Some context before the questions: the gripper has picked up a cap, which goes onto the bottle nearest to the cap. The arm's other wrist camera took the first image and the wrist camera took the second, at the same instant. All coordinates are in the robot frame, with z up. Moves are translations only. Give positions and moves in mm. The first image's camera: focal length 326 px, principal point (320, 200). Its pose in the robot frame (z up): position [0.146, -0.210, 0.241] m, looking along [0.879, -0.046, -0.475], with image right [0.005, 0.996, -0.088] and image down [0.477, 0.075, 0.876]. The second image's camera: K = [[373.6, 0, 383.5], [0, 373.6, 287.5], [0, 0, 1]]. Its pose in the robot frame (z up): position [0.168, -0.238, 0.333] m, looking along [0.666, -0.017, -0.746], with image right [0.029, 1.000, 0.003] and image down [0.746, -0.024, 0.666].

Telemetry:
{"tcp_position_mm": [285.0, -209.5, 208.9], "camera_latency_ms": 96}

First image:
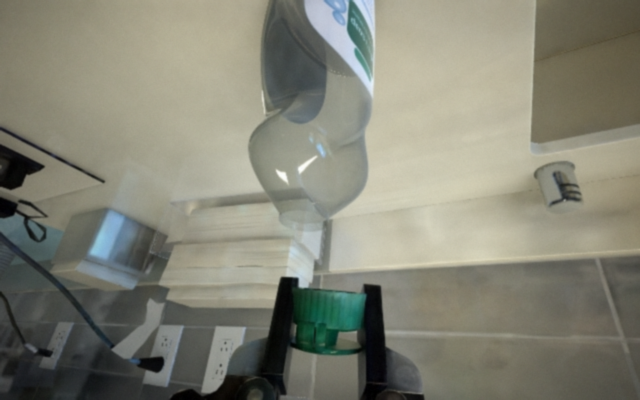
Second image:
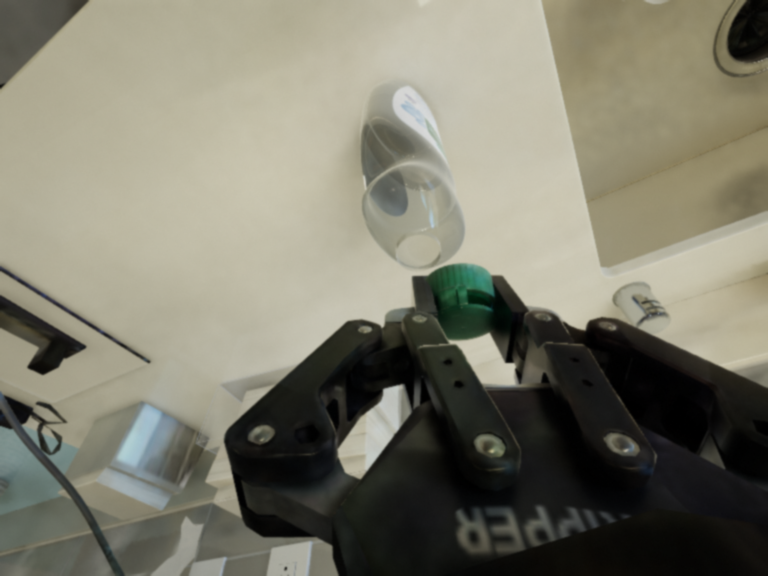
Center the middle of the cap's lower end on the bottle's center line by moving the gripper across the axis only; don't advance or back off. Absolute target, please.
[292.0, -223.7, 208.9]
